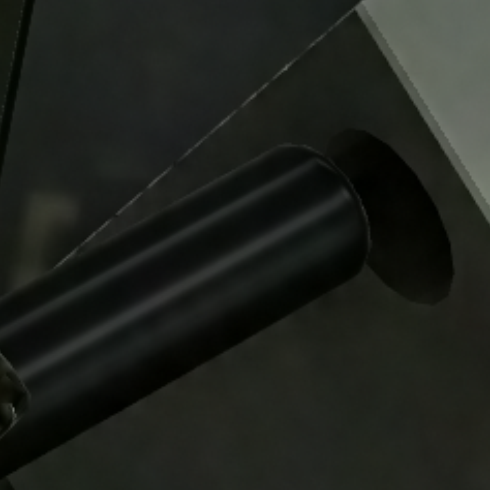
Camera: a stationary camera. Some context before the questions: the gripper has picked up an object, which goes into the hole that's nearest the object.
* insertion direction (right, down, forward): [0.74, -0.45, 0.49]
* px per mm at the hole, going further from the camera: 6.6
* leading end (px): [331, 203]

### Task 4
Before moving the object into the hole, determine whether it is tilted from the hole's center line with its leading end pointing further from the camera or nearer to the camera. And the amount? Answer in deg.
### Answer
2° further

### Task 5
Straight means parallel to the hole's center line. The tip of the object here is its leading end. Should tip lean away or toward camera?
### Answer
toward

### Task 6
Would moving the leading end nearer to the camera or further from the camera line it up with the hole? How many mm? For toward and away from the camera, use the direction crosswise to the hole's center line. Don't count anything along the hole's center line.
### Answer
1.0 mm further

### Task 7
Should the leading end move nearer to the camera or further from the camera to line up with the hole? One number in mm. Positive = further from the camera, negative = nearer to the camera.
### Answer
1.0
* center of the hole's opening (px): [388, 216]
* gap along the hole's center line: 3.9 mm
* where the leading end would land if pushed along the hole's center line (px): [373, 179]
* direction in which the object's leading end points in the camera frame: [0.74, -0.43, 0.52]
